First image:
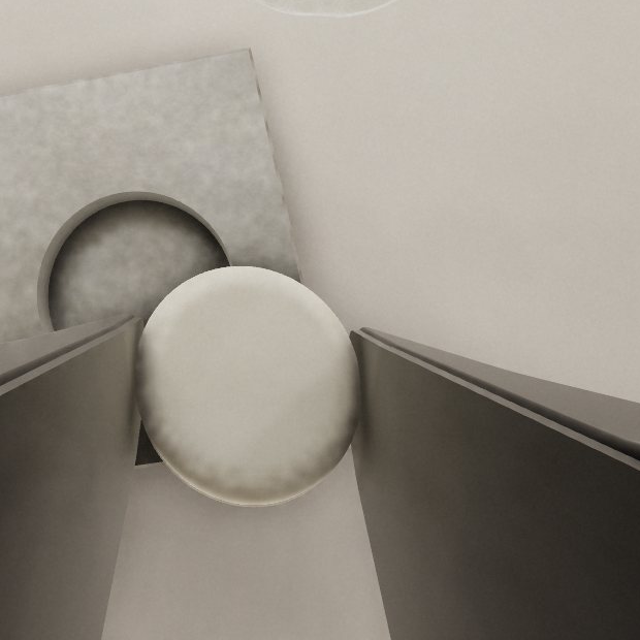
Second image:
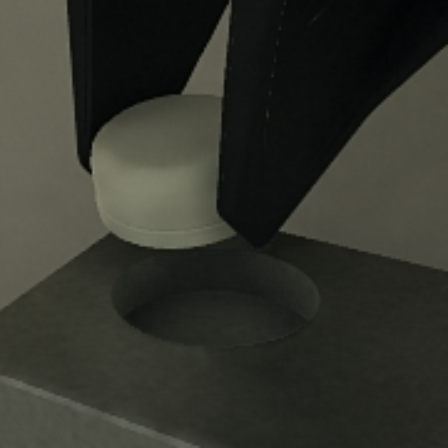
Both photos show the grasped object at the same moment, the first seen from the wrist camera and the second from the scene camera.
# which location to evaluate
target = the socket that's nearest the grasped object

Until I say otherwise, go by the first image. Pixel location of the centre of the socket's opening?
(134,290)
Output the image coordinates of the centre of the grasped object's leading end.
(243,386)
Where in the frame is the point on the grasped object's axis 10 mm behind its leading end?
(245,375)
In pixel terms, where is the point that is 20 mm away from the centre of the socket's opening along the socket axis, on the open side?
(117,281)
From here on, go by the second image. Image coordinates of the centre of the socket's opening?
(213,294)
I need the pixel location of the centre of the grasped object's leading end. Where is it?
(185,197)
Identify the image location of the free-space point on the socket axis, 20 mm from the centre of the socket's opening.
(210,173)
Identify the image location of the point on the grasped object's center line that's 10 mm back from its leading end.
(175,145)
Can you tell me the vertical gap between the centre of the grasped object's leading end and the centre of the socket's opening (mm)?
6.9
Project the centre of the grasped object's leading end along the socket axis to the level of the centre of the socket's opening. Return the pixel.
(186,235)
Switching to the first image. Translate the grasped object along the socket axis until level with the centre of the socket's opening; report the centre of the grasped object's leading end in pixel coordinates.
(241,383)
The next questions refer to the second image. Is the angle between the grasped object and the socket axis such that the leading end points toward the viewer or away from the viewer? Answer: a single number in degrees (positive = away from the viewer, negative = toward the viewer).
8.5
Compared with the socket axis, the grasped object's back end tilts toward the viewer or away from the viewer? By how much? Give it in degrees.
8.5° toward
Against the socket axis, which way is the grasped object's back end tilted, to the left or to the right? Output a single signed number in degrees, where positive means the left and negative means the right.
7.2
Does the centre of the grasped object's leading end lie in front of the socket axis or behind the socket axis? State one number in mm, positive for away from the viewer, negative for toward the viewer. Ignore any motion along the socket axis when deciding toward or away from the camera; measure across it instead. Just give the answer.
20.0
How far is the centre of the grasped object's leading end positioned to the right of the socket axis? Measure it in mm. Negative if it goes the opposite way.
-3.9
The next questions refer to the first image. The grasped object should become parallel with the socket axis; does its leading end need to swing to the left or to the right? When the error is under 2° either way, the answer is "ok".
ok
